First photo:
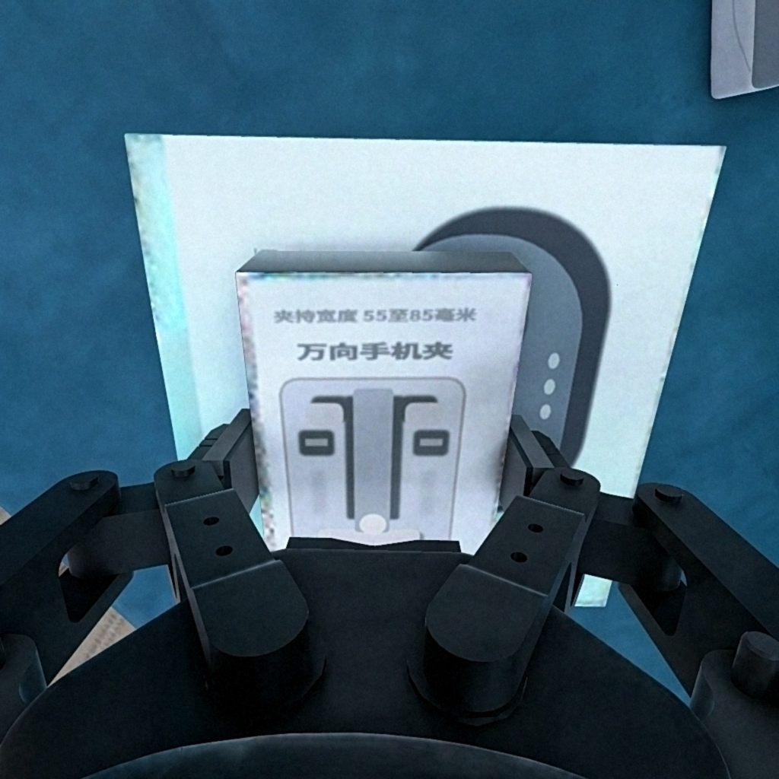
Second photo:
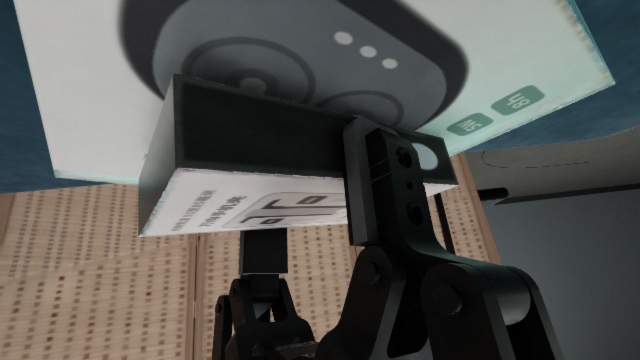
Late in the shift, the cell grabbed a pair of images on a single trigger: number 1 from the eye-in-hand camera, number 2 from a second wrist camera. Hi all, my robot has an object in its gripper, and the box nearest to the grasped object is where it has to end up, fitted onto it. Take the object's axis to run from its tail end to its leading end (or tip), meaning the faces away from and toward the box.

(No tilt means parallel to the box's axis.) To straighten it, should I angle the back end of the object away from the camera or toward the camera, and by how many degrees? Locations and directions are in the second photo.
Toward the camera, 2 degrees

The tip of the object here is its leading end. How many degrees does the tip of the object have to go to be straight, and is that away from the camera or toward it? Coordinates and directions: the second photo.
2°, away from the camera

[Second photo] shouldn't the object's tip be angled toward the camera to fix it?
no

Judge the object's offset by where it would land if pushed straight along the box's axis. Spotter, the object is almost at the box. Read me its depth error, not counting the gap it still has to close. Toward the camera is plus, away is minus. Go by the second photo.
-9.1 mm

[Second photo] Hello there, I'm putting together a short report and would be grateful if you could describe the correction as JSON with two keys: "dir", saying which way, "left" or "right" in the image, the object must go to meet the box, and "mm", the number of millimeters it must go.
{"dir": "right", "mm": 5.1}

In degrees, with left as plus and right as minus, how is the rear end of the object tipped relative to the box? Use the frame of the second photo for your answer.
-4°

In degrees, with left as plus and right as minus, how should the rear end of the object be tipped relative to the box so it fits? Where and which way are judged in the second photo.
+4°

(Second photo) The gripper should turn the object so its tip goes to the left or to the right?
So the tip goes to the right.
